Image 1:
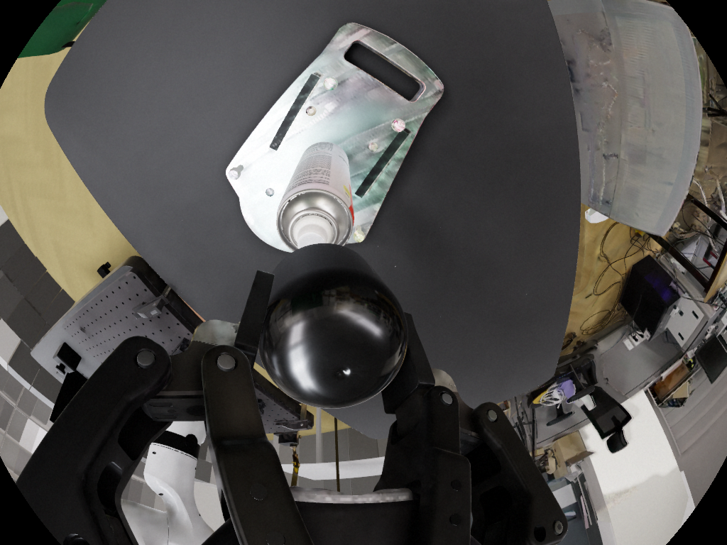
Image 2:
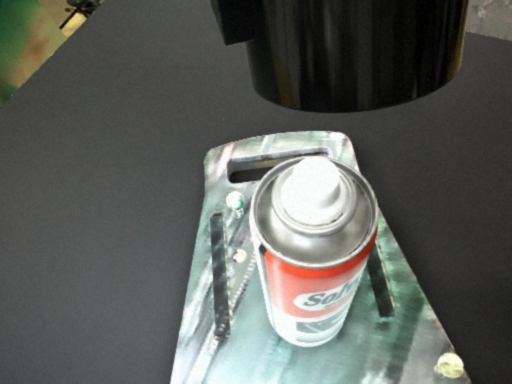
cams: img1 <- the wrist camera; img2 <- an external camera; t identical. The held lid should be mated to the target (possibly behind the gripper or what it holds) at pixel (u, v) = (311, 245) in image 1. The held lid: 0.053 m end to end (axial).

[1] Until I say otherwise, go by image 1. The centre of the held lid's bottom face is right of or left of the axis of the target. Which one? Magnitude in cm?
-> right, 0.86 cm
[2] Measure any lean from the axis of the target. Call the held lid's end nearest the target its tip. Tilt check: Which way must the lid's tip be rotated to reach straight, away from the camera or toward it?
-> The tip must be rotated 21° toward the camera.
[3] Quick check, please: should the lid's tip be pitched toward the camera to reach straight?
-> Yes
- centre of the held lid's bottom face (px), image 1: [323, 300]
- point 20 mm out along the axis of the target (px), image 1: [308, 266]
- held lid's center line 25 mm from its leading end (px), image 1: [330, 327]
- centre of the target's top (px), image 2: [316, 174]
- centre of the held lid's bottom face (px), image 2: [350, 65]
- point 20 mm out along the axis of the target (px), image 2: [318, 138]
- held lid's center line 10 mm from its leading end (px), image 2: [348, 26]
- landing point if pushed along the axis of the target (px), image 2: [335, 162]
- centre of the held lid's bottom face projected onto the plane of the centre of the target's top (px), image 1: [326, 246]
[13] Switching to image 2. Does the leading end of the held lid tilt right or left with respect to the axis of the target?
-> right
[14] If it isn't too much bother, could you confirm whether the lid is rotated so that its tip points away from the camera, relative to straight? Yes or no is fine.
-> No
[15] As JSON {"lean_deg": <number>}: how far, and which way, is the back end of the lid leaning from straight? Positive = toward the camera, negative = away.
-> {"lean_deg": -20}
